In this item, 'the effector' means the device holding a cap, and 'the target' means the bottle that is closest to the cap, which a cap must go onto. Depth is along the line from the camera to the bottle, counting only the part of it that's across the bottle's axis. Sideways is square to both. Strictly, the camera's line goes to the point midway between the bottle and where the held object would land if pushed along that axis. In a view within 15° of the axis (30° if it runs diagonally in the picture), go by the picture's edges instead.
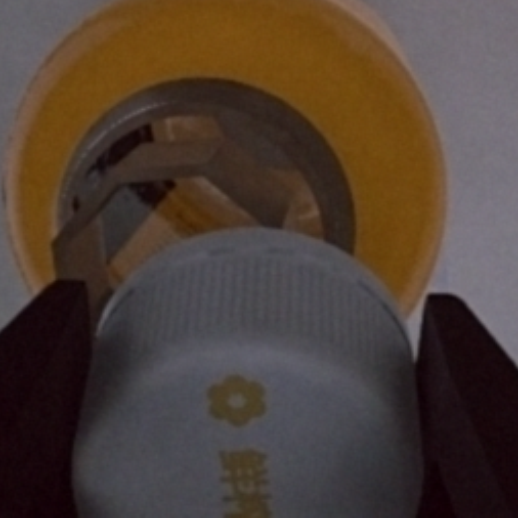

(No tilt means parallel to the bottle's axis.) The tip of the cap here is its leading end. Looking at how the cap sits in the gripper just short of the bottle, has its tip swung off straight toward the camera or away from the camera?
Its tip has swung 12° toward the camera.

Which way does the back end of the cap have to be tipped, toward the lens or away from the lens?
Toward the lens

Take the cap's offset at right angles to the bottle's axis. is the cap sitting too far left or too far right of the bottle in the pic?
too far right

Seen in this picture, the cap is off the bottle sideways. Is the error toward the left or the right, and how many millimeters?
Toward the right, 11.1 mm

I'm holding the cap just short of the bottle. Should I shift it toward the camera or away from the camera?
I should shift it toward the camera.

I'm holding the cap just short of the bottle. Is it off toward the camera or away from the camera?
It's off away from the camera.

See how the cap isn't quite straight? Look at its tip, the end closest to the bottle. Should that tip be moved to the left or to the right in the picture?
Right

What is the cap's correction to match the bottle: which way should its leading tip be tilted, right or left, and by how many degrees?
Right, 10 degrees
